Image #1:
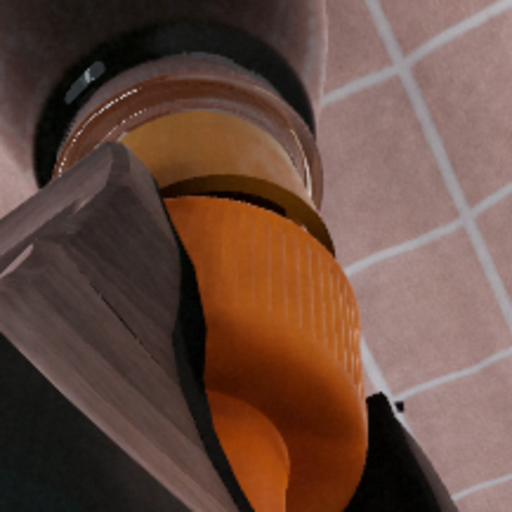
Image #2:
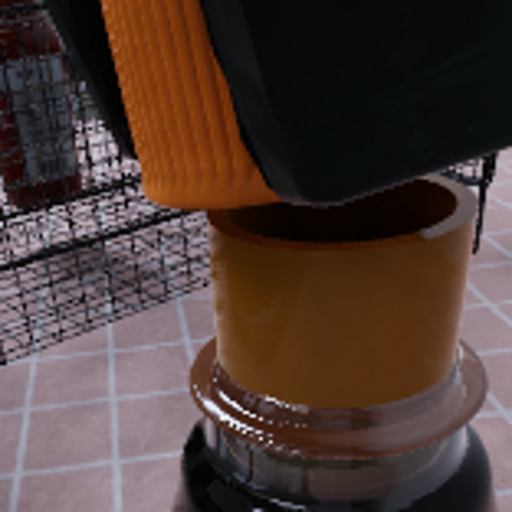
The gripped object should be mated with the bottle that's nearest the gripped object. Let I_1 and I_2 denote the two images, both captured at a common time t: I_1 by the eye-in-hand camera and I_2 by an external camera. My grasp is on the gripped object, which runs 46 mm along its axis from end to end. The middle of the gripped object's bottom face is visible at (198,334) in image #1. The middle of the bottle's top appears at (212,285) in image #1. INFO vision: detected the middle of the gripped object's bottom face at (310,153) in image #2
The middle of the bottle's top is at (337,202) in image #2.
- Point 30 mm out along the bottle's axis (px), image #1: (266,485)
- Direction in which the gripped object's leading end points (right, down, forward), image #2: [0.25, 0.87, 0.43]
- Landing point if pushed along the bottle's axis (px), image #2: (310,209)
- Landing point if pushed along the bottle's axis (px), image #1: (191,305)
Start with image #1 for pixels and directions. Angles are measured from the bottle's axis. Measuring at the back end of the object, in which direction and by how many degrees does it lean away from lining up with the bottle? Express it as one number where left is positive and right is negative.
+10°
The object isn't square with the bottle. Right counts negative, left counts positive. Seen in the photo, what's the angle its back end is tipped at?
10°
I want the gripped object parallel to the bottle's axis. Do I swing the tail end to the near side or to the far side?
Far side
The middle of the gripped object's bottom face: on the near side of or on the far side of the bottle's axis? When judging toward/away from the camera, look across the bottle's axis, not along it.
Far side
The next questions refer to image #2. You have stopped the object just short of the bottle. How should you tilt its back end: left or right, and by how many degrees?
Right, 10°
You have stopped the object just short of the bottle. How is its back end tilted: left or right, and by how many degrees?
Left, 10°
